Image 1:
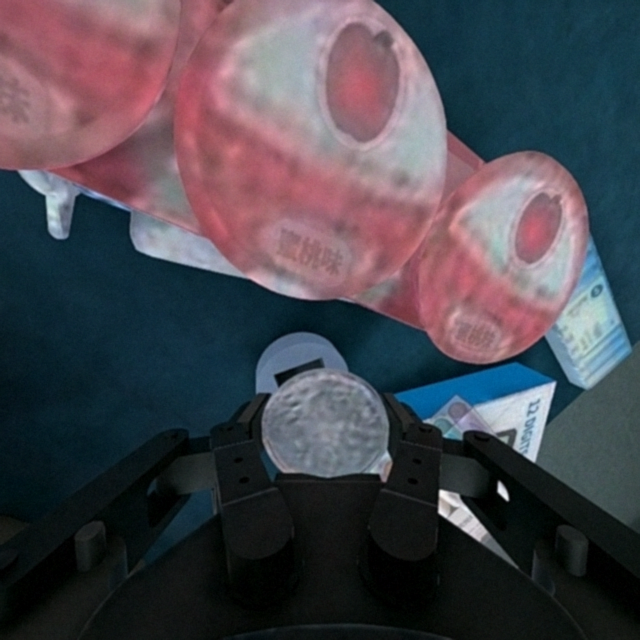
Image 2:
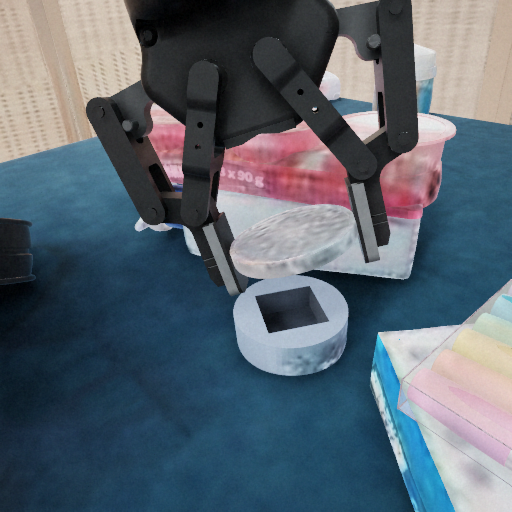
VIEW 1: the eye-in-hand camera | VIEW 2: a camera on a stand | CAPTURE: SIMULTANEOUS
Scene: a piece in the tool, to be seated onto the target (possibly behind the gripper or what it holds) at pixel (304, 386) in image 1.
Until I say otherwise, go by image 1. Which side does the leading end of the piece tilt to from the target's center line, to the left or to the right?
right
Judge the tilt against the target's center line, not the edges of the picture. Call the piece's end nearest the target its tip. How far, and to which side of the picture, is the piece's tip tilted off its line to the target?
11.9° to the right
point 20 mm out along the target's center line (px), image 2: [289, 275]
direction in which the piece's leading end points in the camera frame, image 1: [0.00, -0.21, 0.98]
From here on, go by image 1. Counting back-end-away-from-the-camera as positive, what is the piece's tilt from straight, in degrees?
-10.4 degrees
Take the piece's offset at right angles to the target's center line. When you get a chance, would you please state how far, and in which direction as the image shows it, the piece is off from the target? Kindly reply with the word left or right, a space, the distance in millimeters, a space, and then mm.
right 2.8 mm
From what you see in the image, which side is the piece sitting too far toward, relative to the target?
The right
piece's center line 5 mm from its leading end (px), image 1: [324, 431]
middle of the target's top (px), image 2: [290, 307]
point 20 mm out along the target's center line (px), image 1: [311, 406]
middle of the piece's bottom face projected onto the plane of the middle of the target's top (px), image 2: [295, 306]
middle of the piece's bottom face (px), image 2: [294, 244]
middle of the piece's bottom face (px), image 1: [324, 425]
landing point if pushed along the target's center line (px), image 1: [309, 385]
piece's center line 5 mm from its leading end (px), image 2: [291, 235]
